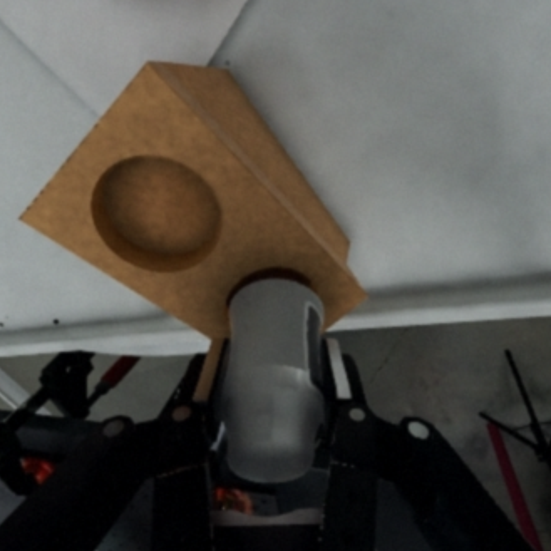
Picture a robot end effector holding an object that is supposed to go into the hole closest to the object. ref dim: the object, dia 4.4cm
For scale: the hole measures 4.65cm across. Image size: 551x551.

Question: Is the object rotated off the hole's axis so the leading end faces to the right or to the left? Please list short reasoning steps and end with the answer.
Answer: Leading end at (276, 313)
50 mm back along its center line: (272, 411)
If it were straight, that would be at (299, 396)
The difference has a component of 30.5 px to the left
At about 2.81 px/mm, that's 30.5 / 2.81 = 10.9 mm
Its tail end leans asin(10.9 / 50) = 13° that way, so its leading end points to the right
So: Right

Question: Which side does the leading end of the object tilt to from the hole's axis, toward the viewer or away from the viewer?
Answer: Toward
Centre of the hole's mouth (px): (273, 309)
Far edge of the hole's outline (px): (282, 343)
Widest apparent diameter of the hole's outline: 96 px
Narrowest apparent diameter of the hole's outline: 77 px
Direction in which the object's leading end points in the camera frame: [-0.03, -0.69, 0.72]
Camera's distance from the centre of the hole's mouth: 16.9 cm
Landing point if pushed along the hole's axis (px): (274, 305)
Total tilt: 14°
